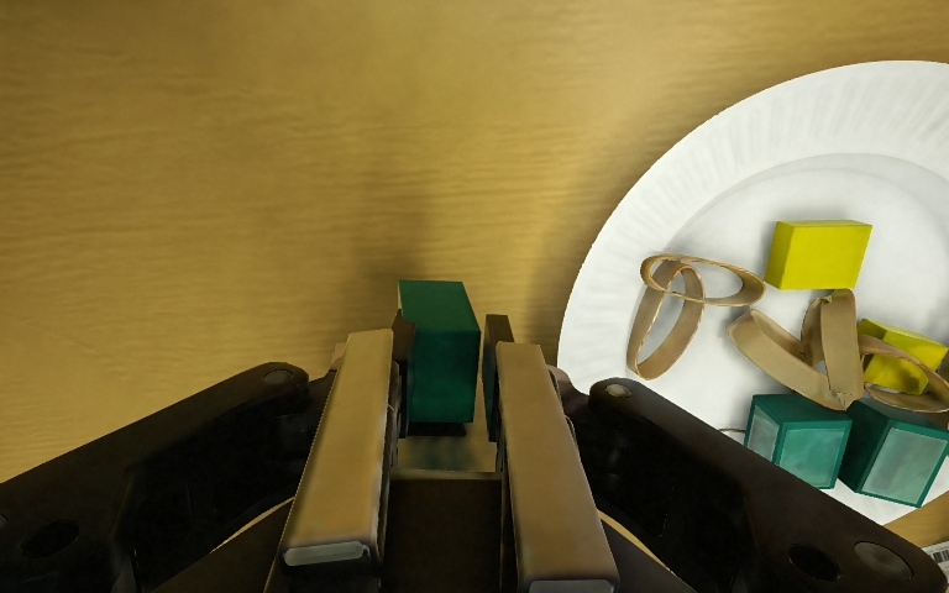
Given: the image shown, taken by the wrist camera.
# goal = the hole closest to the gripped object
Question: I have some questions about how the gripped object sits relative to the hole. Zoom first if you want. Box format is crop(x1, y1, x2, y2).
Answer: crop(280, 200, 520, 440)
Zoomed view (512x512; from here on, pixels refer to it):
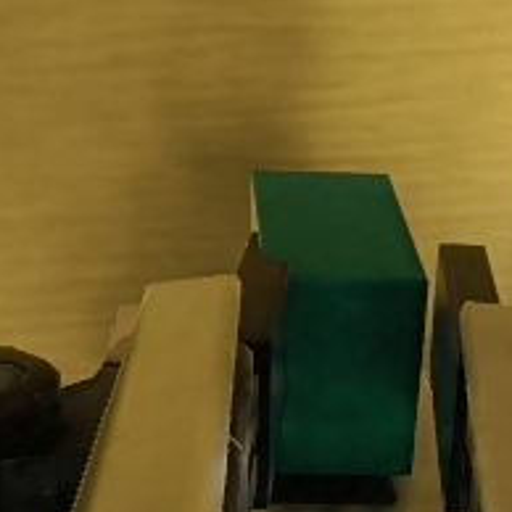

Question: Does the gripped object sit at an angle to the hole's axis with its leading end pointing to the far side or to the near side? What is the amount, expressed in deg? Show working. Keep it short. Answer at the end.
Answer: If it were straight, the gripped object would be seen about 59° from end-on
It's seen about 49° from end-on
Its back end leans 59 - 49 = 10° to the near side, so its leading end points to the far side
=> far side, 10°

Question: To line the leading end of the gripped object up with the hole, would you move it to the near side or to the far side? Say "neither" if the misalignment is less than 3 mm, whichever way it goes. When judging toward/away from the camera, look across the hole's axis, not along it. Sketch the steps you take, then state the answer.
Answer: Leading end at (326, 407), hole at (298, 435)
Gap along the axis ≈ 5.4 mm
Pushed straight in, it lands at (326, 436)
Its miss has a component of 1.6 px to the near side
Scale that way ≈ 3.43 px/mm
Offset = 1.6 / 3.43 = 0.5 mm
=> neither

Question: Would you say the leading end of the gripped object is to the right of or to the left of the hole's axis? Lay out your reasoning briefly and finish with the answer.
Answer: Leading end at (326, 407), hole at (298, 435)
Gap along the axis ≈ 5.4 mm
Pushed straight in, it lands at (326, 436)
Its miss has a component of 28.0 px right
Scale that way ≈ 6.24 px/mm
Offset = 28.0 / 6.24 = 4.5 mm
=> right

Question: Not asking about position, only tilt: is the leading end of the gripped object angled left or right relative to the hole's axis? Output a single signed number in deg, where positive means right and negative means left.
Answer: 1

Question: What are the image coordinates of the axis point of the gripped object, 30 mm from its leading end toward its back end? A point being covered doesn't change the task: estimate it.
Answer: (326, 247)

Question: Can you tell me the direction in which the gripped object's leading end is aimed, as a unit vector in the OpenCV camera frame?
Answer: [-0.04, 0.87, 0.49]

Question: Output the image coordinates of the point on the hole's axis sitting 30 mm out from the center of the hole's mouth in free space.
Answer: (299, 264)

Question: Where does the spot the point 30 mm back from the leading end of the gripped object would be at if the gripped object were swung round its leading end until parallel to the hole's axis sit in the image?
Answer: (329, 231)
